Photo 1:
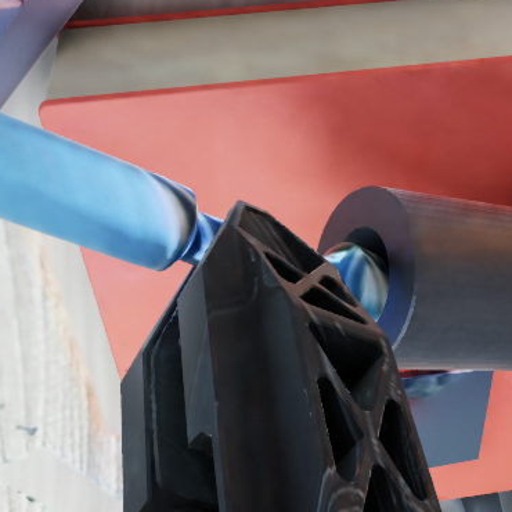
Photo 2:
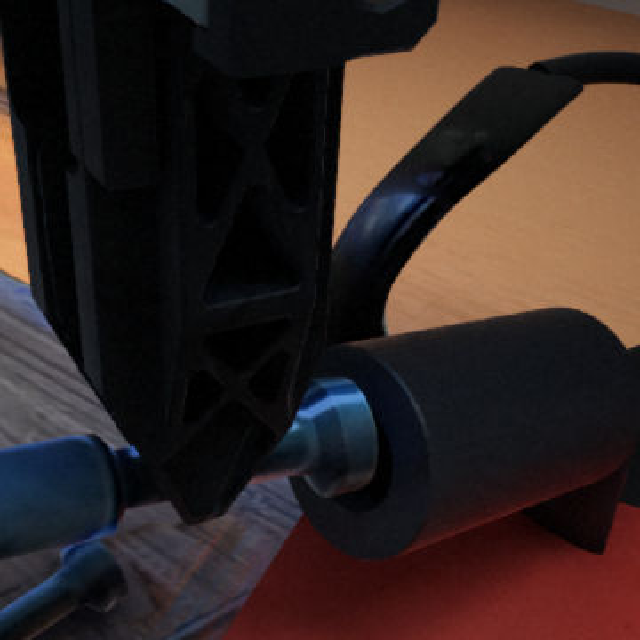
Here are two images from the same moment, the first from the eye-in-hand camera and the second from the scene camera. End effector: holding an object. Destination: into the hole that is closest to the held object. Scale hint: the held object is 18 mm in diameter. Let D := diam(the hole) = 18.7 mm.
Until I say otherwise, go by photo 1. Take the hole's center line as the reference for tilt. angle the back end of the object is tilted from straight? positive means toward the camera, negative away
+3°
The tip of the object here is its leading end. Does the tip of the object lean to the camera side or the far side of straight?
It leans to the far side, by 3°.
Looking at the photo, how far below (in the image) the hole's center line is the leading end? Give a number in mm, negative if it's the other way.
+4.1
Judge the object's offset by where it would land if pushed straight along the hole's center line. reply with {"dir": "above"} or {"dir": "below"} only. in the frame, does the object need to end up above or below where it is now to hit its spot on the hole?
{"dir": "above"}
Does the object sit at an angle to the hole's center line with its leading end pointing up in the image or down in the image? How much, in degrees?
Down, 14°
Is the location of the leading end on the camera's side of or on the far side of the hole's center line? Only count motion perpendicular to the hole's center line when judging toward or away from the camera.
Camera's side
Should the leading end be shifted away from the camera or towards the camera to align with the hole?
Away
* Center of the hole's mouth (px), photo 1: (359, 276)
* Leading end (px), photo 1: (356, 298)
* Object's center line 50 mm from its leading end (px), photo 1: (107, 200)
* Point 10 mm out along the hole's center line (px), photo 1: (314, 272)
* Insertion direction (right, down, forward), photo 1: [0.82, 0.10, 0.57]
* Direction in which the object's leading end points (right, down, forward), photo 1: [0.74, 0.33, 0.58]
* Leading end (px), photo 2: (348, 432)
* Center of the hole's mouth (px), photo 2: (349, 454)
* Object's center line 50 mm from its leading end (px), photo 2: (15, 500)
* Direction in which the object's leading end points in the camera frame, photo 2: [0.89, -0.17, 0.43]
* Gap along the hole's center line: 2.5 mm
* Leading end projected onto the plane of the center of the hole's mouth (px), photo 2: (360, 429)
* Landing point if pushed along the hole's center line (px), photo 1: (368, 298)
